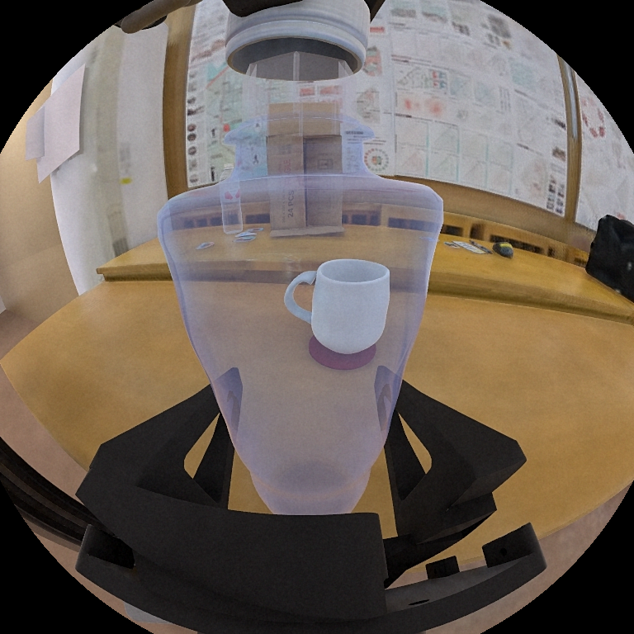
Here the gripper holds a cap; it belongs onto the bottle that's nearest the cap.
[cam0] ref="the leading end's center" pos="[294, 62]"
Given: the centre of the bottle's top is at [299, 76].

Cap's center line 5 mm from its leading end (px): [296, 46]
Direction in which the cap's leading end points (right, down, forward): [-0.07, 0.81, 0.59]
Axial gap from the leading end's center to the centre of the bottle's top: 2.6 mm
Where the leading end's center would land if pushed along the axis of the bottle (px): [294, 71]
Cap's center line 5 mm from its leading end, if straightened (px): [294, 47]
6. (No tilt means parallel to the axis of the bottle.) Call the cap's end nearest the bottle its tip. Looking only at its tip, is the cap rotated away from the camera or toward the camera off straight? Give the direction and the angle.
Away from the camera, 5°
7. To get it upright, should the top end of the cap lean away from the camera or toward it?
away
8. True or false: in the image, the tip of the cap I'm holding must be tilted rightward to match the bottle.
True
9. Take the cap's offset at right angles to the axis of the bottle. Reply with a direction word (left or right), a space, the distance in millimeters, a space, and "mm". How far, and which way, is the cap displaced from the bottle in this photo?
left 1.1 mm
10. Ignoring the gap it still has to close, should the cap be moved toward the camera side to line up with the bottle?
No
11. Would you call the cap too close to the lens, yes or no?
Yes
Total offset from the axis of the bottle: 3.3 mm
